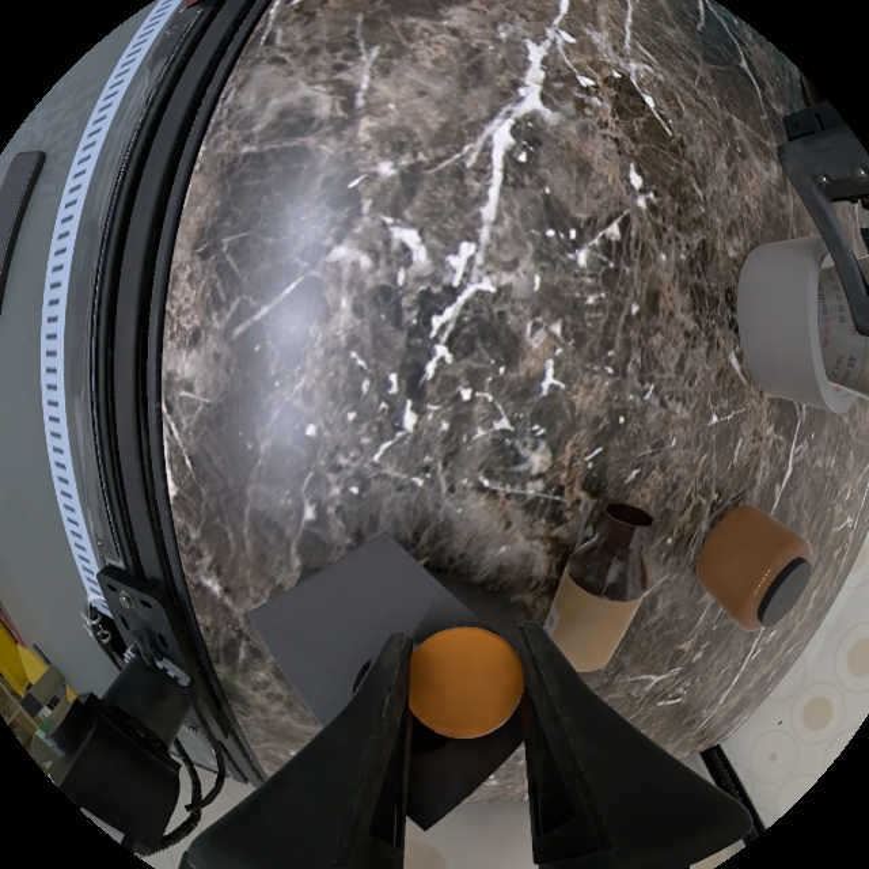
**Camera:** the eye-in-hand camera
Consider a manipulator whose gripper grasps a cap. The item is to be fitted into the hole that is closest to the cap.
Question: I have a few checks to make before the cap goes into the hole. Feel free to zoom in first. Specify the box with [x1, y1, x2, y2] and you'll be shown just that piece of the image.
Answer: [270, 529, 610, 869]
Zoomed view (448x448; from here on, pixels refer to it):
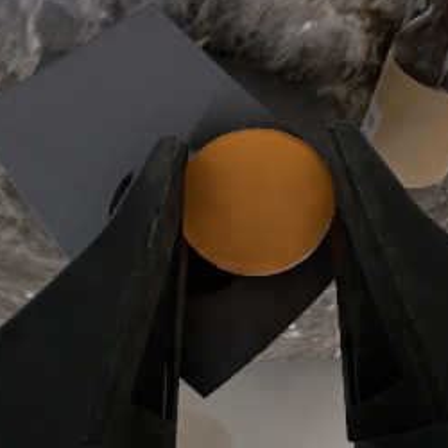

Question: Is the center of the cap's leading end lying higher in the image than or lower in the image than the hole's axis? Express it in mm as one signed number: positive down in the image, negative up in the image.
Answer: -2.5

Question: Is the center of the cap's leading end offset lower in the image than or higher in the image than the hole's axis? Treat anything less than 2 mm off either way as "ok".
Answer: Higher

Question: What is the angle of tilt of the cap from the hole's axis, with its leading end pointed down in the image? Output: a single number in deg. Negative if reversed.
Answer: 0

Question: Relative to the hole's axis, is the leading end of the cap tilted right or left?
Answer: Right

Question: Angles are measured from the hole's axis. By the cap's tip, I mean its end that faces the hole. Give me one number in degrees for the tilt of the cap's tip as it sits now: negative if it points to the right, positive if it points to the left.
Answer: -12°

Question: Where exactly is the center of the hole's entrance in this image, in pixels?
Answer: (189, 221)

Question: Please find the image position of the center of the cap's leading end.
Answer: (257, 209)

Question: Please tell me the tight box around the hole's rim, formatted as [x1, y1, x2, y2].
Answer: [108, 150, 268, 295]

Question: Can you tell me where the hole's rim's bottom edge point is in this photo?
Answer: (187, 295)

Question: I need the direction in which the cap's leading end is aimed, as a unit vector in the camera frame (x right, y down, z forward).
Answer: [0.11, 0.79, 0.61]

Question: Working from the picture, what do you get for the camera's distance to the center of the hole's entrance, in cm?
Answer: 11.8 cm

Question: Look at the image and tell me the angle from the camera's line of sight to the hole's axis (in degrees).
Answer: 10 degrees

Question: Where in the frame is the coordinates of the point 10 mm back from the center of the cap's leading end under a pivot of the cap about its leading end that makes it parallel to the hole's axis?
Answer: (265, 200)

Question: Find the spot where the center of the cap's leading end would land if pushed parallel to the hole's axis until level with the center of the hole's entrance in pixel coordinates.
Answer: (254, 212)
